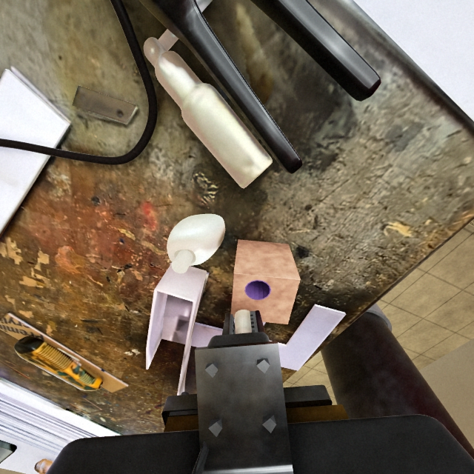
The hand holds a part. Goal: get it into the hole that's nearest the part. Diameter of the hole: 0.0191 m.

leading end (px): x=243, y=316
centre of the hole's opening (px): x=257, y=290
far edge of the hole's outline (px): x=257, y=299
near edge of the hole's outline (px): x=258, y=280
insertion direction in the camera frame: [0.07, -0.46, 0.88]
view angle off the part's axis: 46.9 degrees
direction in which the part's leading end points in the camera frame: [0.00, -0.42, 0.91]
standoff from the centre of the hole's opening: 0.0114 m
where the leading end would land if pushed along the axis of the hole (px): x=243, y=305
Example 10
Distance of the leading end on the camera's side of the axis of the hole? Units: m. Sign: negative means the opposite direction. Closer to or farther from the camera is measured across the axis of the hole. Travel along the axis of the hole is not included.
-0.0170
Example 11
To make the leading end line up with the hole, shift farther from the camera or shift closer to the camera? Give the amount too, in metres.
closer, 0.0170 m
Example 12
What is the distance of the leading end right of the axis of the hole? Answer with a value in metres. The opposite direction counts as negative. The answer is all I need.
-0.0113
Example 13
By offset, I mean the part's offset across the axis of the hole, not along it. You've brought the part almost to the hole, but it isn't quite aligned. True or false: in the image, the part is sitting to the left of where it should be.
True
